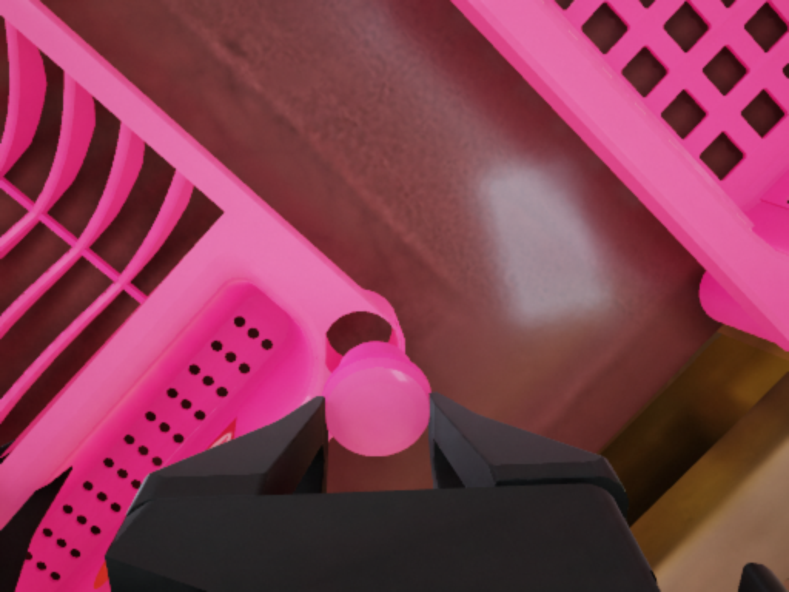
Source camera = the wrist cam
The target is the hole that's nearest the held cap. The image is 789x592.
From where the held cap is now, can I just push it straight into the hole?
Not yet. Tilt the held cap's rear end 12° closer to the camera, pivoting on its leading end. Move the held cap 4 mm left and 5 mm closer to the camera. Then guide it straight in.

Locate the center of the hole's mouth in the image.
[360, 348]

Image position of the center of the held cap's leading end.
[375, 375]

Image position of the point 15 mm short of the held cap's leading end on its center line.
[377, 403]

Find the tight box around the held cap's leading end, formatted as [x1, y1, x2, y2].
[337, 341, 413, 408]

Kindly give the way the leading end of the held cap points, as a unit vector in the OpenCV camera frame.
[-0.06, -0.38, 0.92]

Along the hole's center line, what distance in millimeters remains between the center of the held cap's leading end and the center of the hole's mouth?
Can't tell exactly from nearly end-on: probably 0 to 20 mm. A side view would settle it.

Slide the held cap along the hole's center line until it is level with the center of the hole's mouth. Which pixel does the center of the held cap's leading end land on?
[373, 361]

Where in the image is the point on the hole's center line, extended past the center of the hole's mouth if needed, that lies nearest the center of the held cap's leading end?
[361, 361]

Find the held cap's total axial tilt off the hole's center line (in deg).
12
